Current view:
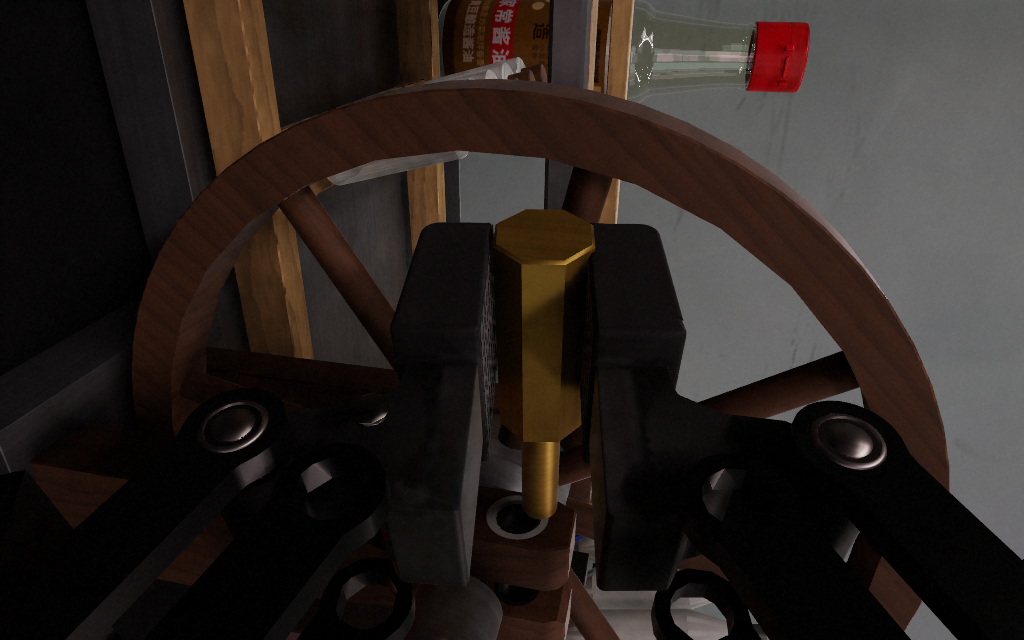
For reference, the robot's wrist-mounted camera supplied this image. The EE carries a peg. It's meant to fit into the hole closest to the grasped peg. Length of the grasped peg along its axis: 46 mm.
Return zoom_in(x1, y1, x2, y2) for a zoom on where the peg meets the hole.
zoom_in(380, 280, 720, 620)
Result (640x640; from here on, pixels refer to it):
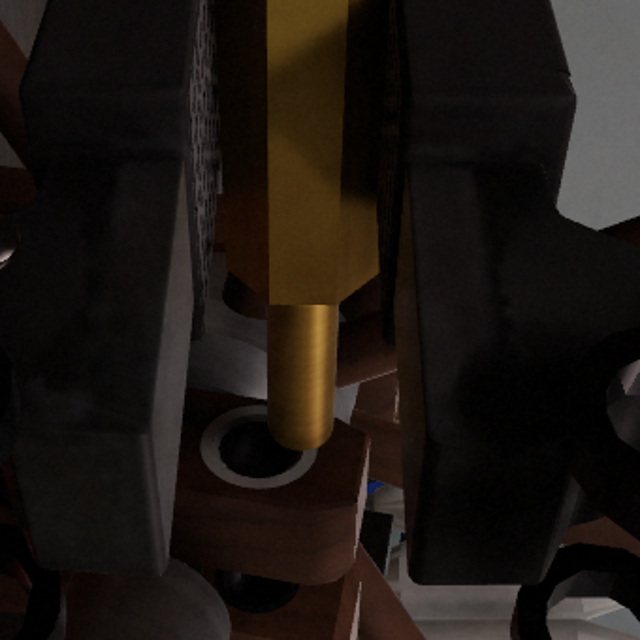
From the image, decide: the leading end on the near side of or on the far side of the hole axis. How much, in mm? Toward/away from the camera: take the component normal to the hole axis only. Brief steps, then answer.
Leading end at [300, 429], hole at [258, 446]
Gap along the axis ≈ 1.9 mm
Pushed straight in, it lands at [300, 448]
Its miss has a component of 2.6 px to the near side
Scale that way ≈ 9.18 px/mm
Offset = 2.6 / 9.18 = 0.3 mm
=> near side, 0.3 mm
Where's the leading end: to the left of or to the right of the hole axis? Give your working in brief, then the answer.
Leading end at [300, 429], hole at [258, 446]
Gap along the axis ≈ 1.9 mm
Pushed straight in, it lands at [300, 448]
Its miss has a component of 41.7 px right
Scale that way ≈ 13.03 px/mm
Offset = 41.7 / 13.03 = 3.2 mm
=> right
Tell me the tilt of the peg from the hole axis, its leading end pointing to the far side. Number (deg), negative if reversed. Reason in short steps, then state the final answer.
If it were straight, the peg would be seen about 48° from end-on
It's seen about 35° from end-on
Its rear end leans 48 - 35 = 13° to the near side, so its leading end points to the far side
=> +13
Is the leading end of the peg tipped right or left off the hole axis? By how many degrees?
0 degrees
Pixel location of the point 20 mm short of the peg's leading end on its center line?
[303, 249]
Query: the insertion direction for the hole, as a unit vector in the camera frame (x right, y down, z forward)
[0.02, 0.90, 0.44]
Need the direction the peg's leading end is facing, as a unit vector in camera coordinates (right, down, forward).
[0.02, 0.77, 0.64]
